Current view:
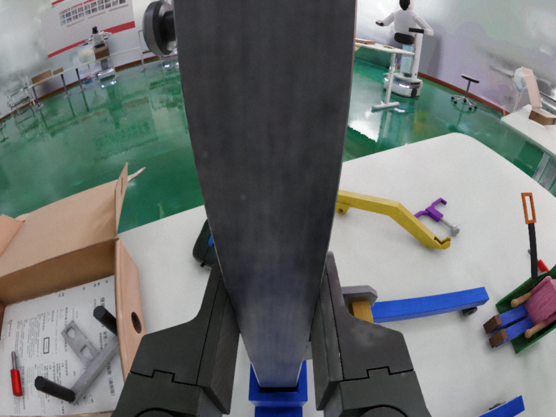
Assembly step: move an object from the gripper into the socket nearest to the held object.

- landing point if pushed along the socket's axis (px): (277, 371)
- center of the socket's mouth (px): (278, 374)
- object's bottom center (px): (277, 371)

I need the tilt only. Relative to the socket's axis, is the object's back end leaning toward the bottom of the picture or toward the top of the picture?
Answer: up

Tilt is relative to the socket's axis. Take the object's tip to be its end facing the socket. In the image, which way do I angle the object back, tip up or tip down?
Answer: Tip up
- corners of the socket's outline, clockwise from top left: (260, 357), (297, 357), (297, 392), (258, 392)
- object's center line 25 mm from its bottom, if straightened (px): (277, 360)

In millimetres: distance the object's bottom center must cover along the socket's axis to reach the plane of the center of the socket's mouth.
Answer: Unclear when looking along the axis: roughly 0 to 12 mm. A side view would help.

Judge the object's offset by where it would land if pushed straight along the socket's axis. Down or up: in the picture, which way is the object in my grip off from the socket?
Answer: up

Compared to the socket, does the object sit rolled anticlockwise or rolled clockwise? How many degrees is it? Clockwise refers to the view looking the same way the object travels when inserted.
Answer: 1° anticlockwise
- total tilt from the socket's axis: 2°
